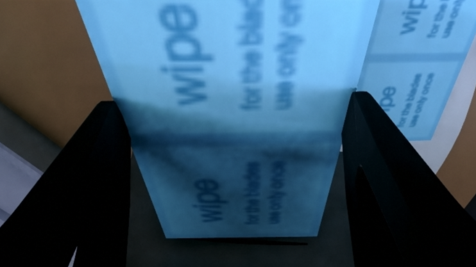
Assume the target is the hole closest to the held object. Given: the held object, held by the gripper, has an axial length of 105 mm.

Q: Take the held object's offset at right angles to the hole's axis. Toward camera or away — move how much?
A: 2 mm away from the camera.
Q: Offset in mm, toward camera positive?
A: 2 mm
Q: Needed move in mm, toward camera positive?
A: -2 mm
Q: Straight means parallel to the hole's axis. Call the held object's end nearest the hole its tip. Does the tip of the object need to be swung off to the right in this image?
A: No.
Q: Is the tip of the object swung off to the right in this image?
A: Yes.
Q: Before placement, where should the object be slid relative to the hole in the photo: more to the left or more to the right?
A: It should be slid more to the left.
